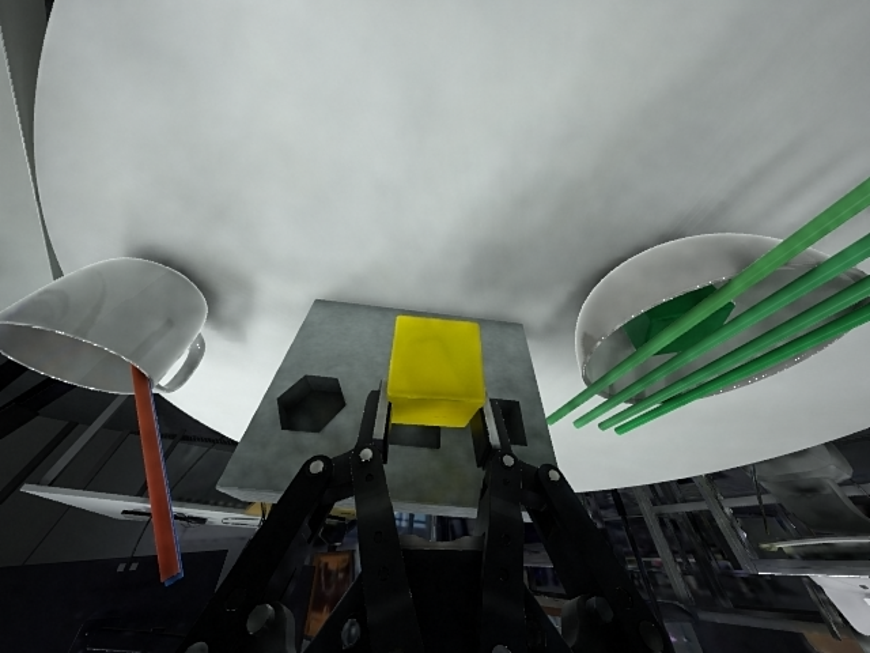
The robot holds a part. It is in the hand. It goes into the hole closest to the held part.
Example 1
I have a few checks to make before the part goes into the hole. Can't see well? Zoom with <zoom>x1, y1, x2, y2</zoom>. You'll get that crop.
<zoom>340, 330, 530, 520</zoom>
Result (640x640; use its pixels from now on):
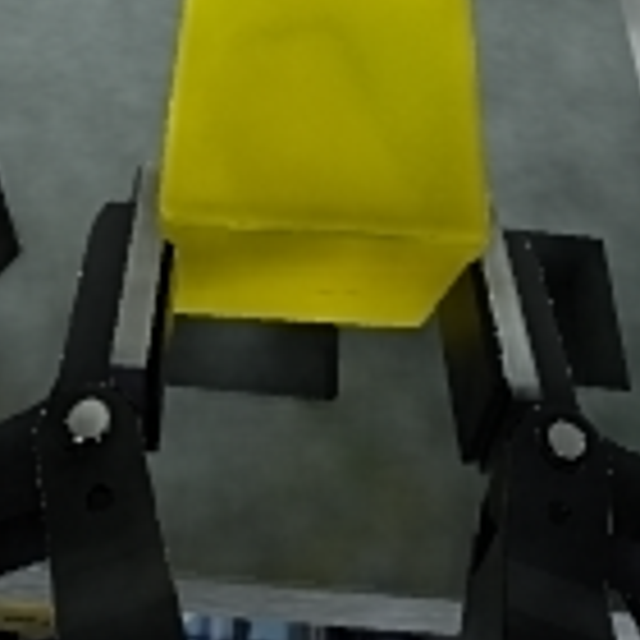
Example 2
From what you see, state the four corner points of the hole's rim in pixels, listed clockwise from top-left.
[138, 162], [344, 183], [337, 401], [92, 379]
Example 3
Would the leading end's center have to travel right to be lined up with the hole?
no
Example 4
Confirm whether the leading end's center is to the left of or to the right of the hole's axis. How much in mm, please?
right, 12 mm
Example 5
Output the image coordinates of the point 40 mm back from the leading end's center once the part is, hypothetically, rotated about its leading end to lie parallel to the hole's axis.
[321, 82]
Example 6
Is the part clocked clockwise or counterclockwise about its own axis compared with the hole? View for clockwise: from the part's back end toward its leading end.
counterclockwise
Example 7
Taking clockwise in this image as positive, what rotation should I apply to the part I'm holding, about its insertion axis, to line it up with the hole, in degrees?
+2°
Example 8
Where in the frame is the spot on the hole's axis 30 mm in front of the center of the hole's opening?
[237, 208]
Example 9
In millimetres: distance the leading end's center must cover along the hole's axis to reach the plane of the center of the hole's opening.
30 mm
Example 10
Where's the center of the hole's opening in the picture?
[230, 272]
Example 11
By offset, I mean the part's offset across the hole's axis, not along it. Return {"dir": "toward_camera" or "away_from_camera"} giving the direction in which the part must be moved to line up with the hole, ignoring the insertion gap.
{"dir": "toward_camera"}
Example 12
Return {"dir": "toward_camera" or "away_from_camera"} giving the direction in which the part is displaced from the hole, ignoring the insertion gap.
{"dir": "away_from_camera"}
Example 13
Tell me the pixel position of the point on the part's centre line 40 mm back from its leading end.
[321, 107]
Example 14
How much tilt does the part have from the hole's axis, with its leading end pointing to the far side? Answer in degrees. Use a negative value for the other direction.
+7
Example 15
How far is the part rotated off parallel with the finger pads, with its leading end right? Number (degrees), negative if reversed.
0
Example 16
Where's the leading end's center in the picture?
[297, 197]
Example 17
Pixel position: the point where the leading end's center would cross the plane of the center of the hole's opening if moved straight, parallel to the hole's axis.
[283, 261]
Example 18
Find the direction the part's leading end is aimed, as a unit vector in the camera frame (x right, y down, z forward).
[-0.12, 0.57, 0.81]
